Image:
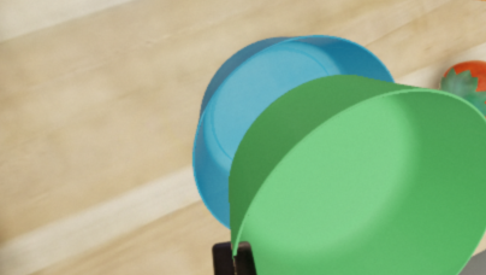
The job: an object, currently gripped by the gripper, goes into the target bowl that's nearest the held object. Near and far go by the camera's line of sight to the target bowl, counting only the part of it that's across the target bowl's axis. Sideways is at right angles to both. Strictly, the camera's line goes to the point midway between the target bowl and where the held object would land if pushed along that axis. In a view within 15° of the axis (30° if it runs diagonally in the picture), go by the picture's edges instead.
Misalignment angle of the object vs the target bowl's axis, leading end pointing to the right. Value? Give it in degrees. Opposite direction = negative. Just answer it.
0
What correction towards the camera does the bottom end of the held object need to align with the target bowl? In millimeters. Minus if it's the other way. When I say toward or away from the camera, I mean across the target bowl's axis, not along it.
1
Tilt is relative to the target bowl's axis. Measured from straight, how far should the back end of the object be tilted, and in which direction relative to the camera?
3°, toward the camera
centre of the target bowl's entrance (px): (305, 145)
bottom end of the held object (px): (322, 166)
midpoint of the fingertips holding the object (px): (232, 260)
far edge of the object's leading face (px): (365, 216)
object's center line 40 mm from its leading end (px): (369, 220)
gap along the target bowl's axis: 20 mm
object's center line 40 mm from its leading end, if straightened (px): (367, 217)
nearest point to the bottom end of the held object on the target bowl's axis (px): (322, 164)
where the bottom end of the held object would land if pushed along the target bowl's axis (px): (306, 147)
